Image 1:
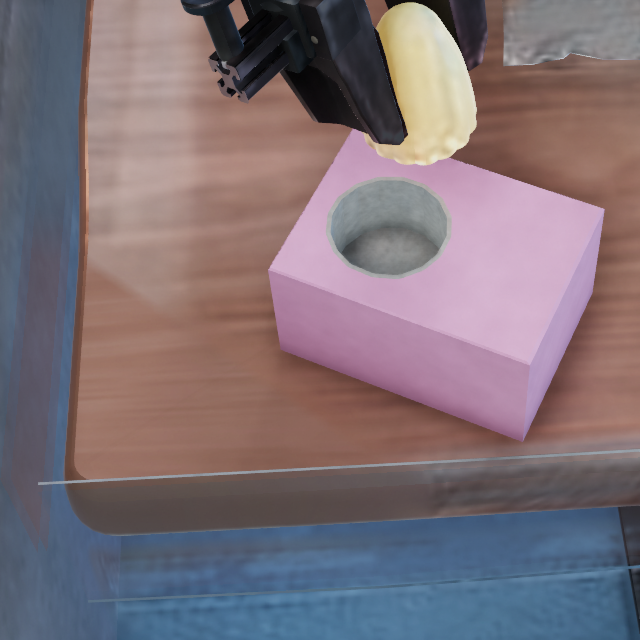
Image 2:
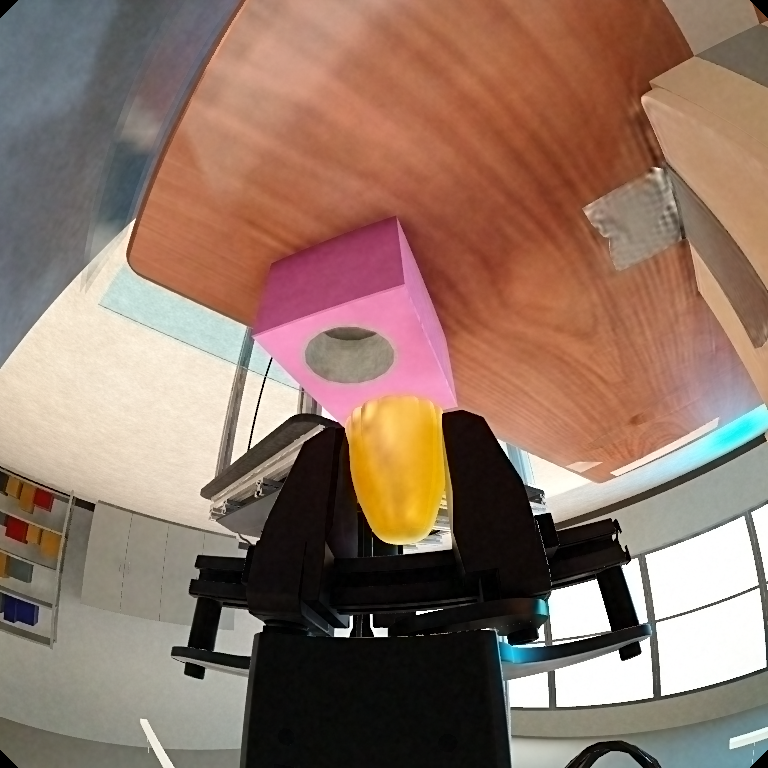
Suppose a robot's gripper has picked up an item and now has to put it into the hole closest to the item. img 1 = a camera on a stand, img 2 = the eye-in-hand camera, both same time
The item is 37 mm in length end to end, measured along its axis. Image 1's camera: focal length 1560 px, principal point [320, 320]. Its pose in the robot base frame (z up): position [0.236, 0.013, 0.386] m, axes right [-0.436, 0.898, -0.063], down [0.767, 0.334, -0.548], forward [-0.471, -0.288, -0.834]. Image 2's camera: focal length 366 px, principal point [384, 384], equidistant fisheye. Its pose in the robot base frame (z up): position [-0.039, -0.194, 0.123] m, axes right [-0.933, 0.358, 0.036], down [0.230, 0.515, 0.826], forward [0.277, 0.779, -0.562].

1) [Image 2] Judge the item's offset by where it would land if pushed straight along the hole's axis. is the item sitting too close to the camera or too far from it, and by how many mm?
too close to the camera, 3.3 mm
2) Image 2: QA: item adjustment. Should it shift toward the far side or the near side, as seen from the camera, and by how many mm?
Far side, 3.3 mm
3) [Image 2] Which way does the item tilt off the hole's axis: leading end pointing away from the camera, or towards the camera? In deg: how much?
away, 4.9°
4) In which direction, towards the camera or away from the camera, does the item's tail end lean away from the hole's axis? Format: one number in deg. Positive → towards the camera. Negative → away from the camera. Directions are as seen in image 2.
4.9
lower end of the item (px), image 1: [418, 123]
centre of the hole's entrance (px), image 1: [388, 226]
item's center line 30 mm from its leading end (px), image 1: [410, 38]
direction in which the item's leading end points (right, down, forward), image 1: [0.12, 0.60, 0.79]
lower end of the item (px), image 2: [394, 423]
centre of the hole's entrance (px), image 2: [348, 358]
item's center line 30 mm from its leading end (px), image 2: [401, 517]
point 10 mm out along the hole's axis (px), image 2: [348, 381]
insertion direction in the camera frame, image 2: [-0.04, -0.83, 0.56]
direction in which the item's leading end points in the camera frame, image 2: [-0.04, -0.77, 0.63]
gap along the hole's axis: 28.5 mm
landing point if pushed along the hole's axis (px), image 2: [390, 351]
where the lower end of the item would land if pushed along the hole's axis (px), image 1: [419, 190]
